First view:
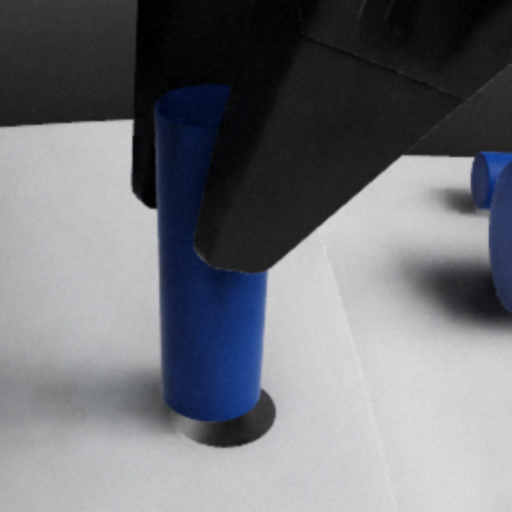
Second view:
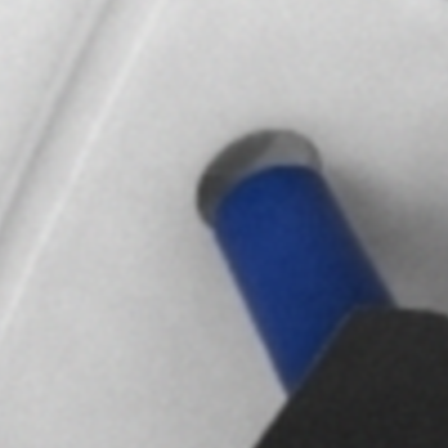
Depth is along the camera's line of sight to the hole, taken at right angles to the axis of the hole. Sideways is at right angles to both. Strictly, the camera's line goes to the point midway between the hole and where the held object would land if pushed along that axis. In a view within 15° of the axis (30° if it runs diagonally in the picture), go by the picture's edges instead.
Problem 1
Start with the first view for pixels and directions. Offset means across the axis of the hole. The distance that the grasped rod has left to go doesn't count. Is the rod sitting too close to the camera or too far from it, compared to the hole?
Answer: Too far
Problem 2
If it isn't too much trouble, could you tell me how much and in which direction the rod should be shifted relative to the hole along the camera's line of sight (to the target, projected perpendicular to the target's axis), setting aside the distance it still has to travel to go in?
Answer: 1.9 mm toward the camera
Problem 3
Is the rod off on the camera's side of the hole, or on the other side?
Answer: the other side
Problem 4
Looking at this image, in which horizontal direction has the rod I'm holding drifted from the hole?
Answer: To the left.
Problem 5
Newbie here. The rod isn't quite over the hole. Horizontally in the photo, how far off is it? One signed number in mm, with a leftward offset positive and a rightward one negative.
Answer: +2.1 mm
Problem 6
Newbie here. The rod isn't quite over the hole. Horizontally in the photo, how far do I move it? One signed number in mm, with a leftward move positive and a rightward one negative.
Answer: -2.1 mm
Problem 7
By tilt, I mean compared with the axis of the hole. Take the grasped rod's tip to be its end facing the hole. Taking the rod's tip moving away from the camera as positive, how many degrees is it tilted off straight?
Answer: -2.5°
